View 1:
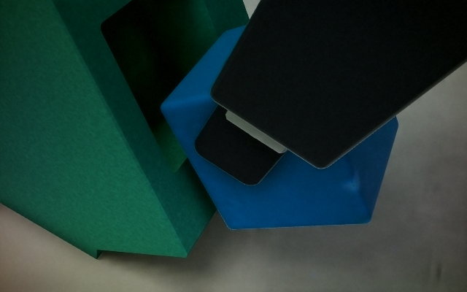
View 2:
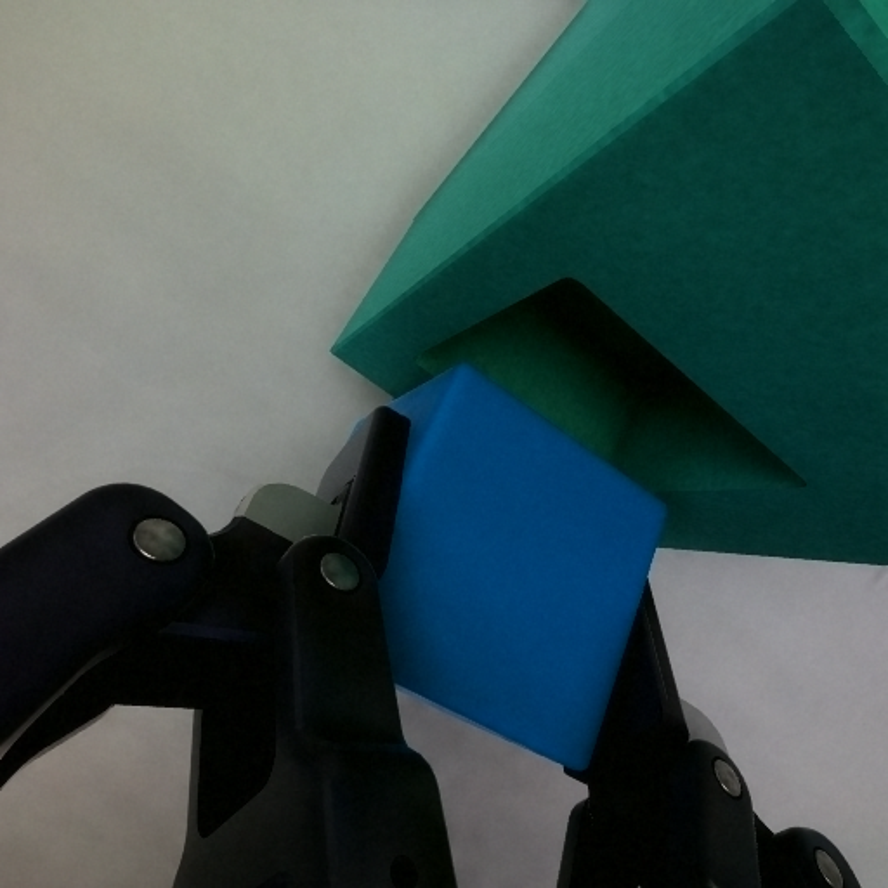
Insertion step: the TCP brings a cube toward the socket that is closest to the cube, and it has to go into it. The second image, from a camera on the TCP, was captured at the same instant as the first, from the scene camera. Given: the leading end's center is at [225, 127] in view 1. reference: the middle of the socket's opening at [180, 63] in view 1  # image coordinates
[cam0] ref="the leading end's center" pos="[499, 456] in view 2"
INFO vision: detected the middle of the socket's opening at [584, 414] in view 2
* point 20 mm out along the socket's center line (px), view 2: [536, 515]
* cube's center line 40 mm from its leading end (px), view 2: [420, 639]
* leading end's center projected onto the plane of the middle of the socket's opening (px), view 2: [510, 435]
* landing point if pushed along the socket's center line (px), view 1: [212, 128]
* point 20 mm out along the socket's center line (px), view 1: [233, 55]

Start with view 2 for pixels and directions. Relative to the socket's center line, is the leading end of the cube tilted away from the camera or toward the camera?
away

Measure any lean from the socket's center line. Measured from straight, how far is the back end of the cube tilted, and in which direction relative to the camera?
3°, toward the camera
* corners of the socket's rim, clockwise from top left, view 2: [410, 358], [570, 273], [812, 487], [592, 493]
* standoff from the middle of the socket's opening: 5.2 mm

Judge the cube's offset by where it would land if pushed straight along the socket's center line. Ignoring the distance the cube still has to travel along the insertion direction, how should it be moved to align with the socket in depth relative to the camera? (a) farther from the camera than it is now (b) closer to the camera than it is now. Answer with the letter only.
b

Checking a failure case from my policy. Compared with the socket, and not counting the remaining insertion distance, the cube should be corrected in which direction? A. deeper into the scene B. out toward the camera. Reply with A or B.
B

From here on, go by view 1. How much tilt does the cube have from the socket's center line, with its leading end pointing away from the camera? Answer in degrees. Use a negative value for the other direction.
+1

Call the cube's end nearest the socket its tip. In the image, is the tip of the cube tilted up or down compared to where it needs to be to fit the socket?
down

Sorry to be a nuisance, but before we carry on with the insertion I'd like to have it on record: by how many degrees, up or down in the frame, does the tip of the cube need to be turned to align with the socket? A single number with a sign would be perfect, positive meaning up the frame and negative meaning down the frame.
+5°
